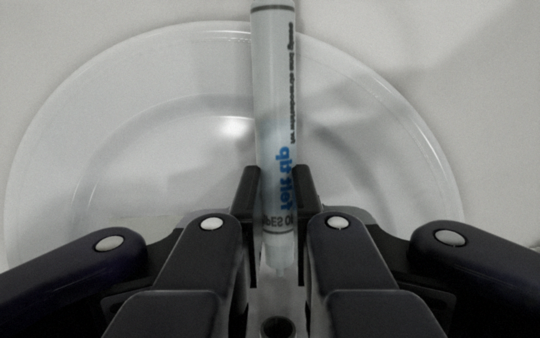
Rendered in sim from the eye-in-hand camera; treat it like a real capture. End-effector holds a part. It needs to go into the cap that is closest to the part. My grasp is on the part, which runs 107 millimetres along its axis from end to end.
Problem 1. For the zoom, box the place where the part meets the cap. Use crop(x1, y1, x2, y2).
crop(180, 138, 380, 338)
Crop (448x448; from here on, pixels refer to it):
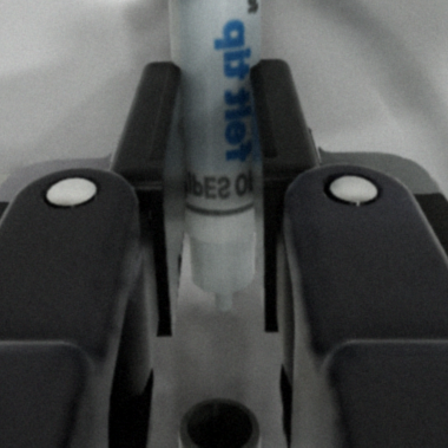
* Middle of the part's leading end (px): (223, 309)
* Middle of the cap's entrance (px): (219, 426)
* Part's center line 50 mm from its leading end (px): (215, 43)
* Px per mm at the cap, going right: 5.5
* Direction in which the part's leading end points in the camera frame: [0.03, 0.95, 0.31]
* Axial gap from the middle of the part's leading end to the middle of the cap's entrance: 21.5 mm
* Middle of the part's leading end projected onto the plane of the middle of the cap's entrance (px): (223, 412)

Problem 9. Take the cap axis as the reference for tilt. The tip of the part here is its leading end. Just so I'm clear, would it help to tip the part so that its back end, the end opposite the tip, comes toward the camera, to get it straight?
No

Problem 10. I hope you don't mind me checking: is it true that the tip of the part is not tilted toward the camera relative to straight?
Yes

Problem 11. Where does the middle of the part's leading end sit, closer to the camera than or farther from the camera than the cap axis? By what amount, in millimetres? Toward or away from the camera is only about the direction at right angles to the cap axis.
Farther, 3.4 mm

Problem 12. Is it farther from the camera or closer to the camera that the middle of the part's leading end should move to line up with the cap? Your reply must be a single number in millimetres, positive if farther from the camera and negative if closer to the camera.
-3.4
